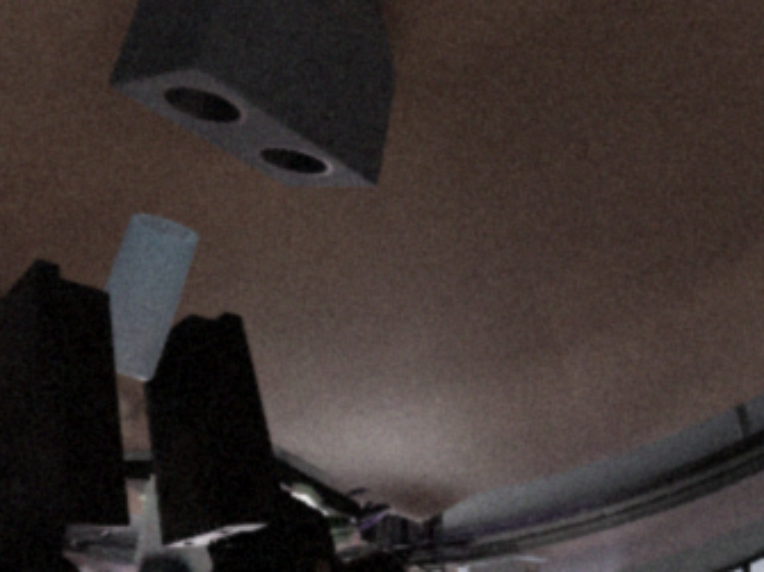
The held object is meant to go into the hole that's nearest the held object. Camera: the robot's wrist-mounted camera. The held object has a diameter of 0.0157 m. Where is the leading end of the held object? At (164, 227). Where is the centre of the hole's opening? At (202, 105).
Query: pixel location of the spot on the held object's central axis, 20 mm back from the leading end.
(134, 314)

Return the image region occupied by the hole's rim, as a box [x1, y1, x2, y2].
[163, 87, 240, 122]

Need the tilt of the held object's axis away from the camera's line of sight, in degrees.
76

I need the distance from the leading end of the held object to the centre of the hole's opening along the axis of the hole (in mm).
26

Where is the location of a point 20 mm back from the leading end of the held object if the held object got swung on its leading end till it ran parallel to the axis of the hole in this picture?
(135, 315)

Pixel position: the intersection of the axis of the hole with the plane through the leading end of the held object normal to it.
(165, 222)

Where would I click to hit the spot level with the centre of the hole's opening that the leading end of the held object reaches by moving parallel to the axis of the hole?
(198, 118)

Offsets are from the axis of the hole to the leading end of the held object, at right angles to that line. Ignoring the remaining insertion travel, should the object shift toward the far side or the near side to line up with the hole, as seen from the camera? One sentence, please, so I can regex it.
It should shift toward the near side.

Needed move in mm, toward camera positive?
9 mm

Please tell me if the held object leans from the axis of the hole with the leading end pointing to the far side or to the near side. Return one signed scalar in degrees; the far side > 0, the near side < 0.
6

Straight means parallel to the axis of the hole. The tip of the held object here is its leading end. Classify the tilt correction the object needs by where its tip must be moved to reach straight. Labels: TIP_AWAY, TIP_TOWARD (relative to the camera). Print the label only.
TIP_TOWARD
